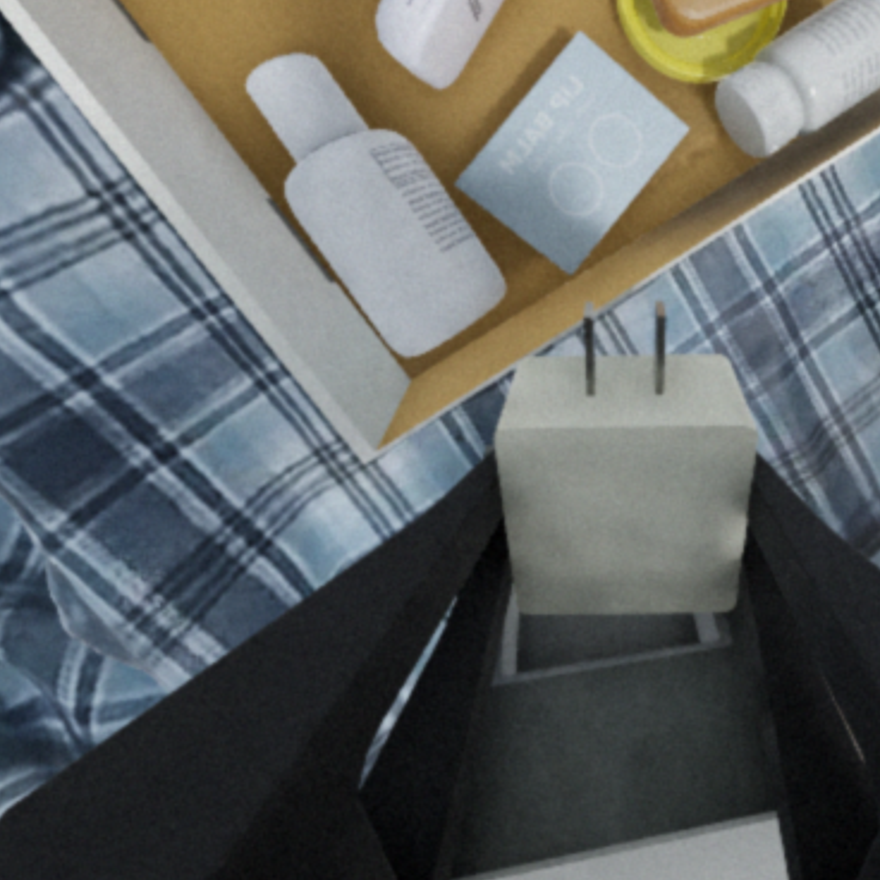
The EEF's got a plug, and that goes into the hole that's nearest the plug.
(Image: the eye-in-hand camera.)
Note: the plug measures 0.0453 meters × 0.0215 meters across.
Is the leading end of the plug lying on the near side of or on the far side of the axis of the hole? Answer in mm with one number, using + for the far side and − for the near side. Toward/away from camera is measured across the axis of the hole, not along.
+1
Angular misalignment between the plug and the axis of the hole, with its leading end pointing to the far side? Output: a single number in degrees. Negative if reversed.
-4
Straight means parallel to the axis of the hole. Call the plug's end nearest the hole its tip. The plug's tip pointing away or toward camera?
toward
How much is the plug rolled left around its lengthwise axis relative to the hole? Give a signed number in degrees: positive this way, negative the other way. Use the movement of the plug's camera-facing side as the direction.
+7
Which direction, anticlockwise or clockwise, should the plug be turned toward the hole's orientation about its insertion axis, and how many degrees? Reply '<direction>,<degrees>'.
anticlockwise,7
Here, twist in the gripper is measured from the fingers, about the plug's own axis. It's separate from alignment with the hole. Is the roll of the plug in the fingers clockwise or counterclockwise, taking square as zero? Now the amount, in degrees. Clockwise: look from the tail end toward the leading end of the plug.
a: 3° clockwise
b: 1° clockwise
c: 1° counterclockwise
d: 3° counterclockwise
d
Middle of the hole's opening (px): [607, 596]
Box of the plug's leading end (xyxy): [519, 519, 733, 617]
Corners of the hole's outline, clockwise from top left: [509, 559], [690, 534], [720, 639], [500, 676]
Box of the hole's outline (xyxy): [500, 534, 720, 676]
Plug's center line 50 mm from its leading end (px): [624, 382]
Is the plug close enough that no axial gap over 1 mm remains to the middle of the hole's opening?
No
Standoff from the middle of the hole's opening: 12 mm
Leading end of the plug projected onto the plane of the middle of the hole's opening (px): [625, 593]
